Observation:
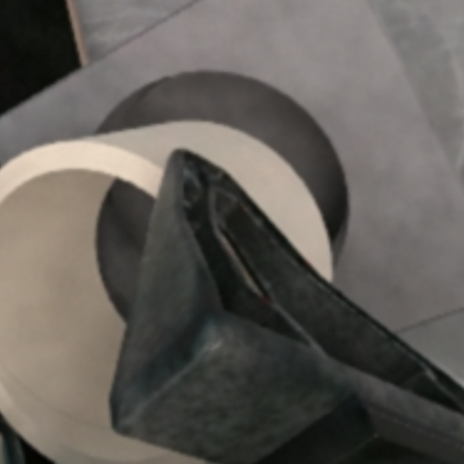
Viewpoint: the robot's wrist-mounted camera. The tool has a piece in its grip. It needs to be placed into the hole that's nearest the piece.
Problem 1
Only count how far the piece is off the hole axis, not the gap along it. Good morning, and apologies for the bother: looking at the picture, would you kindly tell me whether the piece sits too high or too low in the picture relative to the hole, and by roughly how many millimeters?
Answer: Too low, by 11.8 mm

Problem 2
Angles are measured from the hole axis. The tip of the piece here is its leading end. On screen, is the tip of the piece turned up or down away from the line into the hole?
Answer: down

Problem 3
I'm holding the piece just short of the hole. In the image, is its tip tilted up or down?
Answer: Down

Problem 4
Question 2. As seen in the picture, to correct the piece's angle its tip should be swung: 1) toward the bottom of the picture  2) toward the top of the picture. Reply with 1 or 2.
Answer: 2

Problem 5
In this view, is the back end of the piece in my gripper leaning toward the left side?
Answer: Yes

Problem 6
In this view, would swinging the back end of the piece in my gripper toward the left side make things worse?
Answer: Yes

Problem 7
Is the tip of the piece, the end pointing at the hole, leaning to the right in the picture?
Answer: Yes
